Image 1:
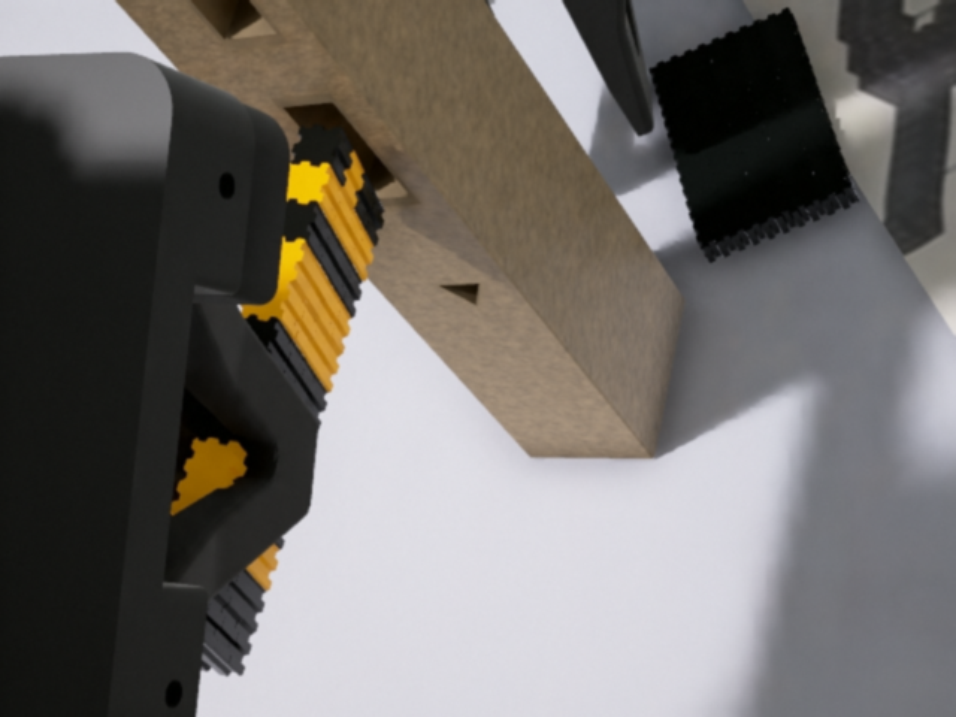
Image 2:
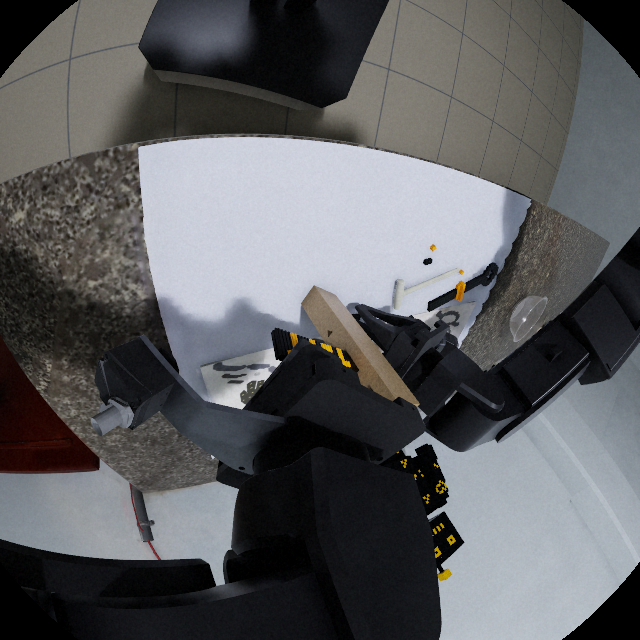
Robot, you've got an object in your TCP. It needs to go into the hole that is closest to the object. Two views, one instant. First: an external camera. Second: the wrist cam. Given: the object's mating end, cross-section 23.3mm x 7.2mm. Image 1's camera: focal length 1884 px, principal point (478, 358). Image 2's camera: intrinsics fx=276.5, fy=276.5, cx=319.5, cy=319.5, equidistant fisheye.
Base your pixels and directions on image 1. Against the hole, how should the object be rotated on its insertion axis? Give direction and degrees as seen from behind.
Anticlockwise 13°
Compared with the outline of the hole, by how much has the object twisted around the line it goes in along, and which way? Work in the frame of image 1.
Clockwise, 13°.
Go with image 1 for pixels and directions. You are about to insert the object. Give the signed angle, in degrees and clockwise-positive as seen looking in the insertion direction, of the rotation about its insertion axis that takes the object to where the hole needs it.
-13°
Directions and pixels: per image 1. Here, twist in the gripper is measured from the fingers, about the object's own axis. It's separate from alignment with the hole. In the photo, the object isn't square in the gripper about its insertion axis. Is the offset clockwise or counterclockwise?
Clockwise
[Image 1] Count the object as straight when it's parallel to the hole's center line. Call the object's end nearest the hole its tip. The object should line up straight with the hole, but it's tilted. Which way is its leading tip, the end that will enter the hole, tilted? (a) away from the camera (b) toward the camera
b
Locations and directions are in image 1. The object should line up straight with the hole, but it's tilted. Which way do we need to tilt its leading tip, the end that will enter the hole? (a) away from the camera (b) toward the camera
a
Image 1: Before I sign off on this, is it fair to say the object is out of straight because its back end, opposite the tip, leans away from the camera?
Yes
